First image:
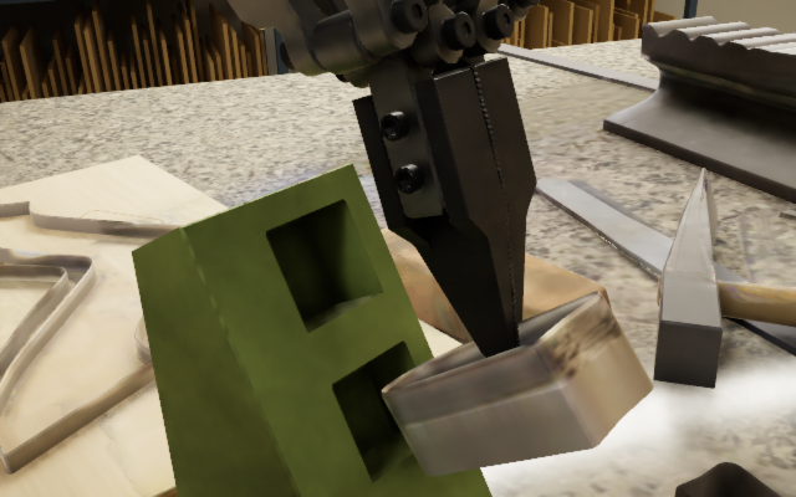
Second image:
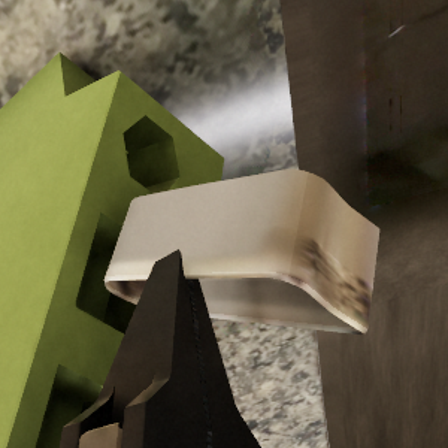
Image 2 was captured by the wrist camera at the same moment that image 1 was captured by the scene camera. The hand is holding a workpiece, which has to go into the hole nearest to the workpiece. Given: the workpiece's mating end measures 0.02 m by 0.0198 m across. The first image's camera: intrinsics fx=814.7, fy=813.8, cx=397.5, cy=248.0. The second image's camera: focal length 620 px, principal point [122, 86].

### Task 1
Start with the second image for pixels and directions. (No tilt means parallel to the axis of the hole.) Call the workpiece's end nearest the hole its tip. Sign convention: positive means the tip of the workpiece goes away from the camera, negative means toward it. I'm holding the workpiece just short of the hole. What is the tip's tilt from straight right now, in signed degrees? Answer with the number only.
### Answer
6

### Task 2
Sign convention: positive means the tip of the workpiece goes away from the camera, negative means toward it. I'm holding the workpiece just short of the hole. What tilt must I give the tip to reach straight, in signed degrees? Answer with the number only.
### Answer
-6

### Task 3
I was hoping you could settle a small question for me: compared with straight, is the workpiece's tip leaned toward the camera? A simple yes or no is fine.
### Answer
No

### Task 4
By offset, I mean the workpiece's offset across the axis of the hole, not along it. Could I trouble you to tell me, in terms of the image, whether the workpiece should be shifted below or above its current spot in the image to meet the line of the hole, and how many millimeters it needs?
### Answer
Below, 5 mm

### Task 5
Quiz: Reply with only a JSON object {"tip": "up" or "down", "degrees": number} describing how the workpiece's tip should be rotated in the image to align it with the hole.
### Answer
{"tip": "down", "degrees": 7}

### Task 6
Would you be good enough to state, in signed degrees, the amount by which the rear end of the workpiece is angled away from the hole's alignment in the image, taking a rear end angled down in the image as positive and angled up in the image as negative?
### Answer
+7°
